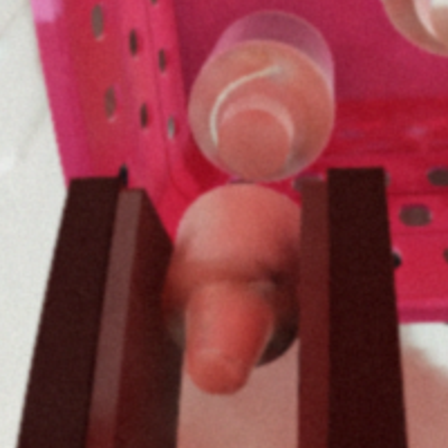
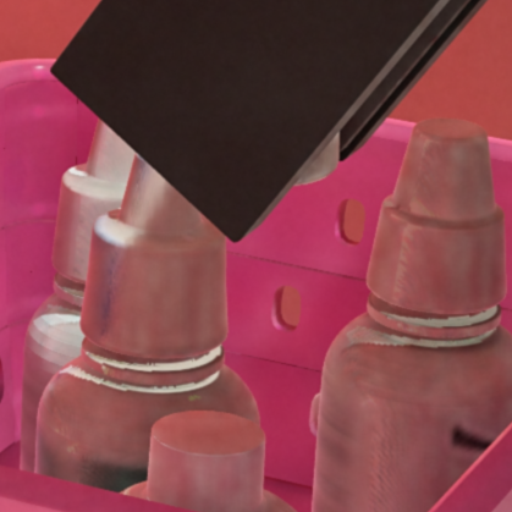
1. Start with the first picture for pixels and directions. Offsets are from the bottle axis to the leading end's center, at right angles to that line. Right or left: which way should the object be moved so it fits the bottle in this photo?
left
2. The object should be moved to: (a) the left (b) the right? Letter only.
a
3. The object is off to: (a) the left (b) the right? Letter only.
b
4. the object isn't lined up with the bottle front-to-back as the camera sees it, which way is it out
back, away from the camera
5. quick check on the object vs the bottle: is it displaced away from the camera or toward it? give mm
away from the camera, 2 mm
